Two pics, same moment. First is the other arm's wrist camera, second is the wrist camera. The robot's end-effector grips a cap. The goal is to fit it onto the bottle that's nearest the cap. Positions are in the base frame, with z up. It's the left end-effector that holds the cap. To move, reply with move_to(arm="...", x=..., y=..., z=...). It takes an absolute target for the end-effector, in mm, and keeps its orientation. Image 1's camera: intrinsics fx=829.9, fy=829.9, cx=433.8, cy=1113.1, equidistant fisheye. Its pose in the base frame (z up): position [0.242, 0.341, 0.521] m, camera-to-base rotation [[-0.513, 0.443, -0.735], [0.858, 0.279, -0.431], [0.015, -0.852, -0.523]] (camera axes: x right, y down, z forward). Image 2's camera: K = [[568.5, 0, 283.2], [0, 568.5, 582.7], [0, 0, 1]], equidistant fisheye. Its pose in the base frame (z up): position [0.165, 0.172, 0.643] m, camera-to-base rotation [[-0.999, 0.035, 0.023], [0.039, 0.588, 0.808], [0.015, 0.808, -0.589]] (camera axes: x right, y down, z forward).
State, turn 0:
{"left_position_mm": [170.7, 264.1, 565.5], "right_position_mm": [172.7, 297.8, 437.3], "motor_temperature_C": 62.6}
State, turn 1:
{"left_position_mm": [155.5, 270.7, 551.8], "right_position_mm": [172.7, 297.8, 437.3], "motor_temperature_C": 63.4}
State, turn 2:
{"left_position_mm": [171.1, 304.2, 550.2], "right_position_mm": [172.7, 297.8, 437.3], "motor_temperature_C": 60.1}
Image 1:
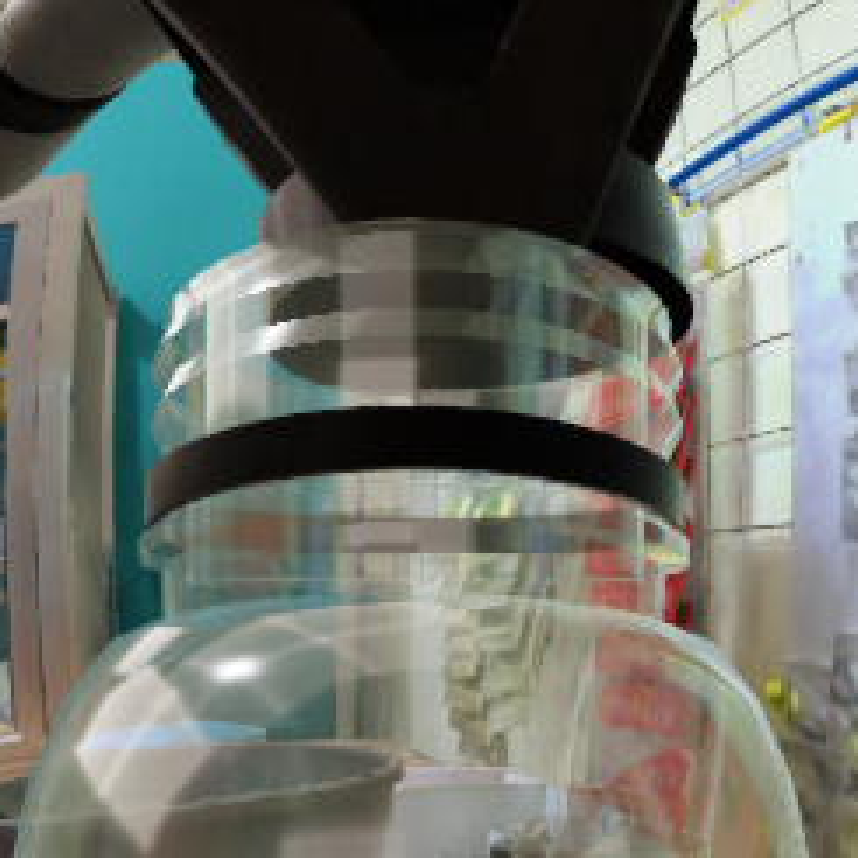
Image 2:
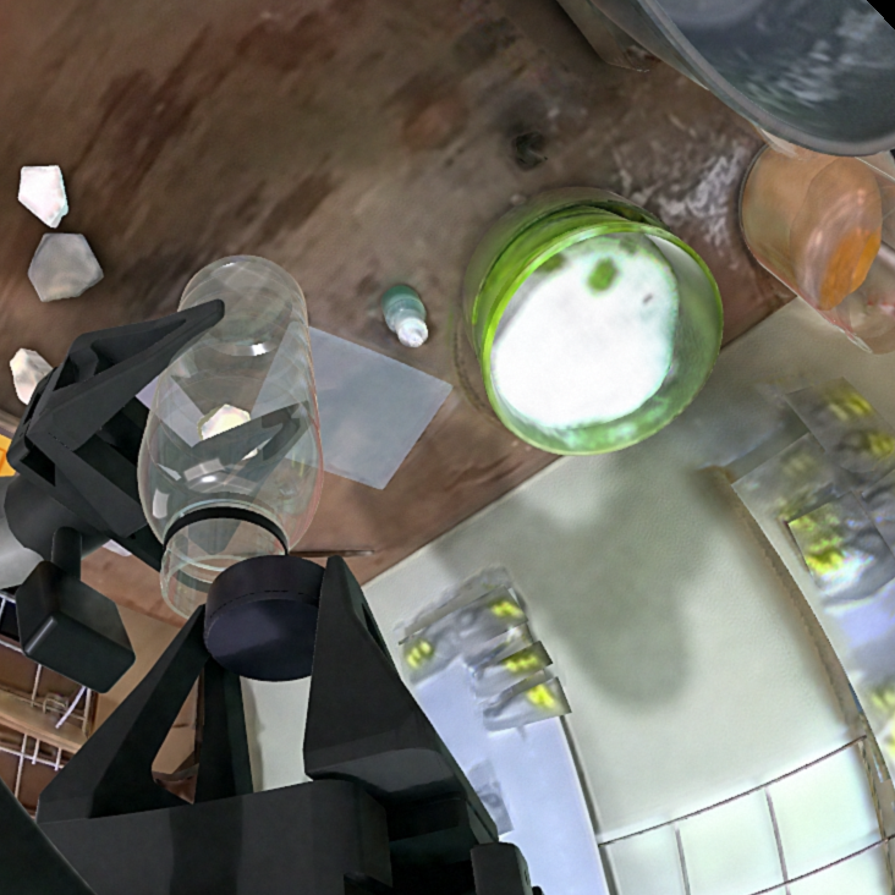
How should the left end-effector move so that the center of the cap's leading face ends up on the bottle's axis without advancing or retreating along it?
move_to(arm="left", x=186.6, y=307.4, z=550.2)

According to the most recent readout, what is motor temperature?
60.1 C

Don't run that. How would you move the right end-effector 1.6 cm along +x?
move_to(arm="right", x=188.7, y=297.8, z=437.3)

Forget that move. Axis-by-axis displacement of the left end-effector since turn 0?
[0.4, 40.1, -15.3]
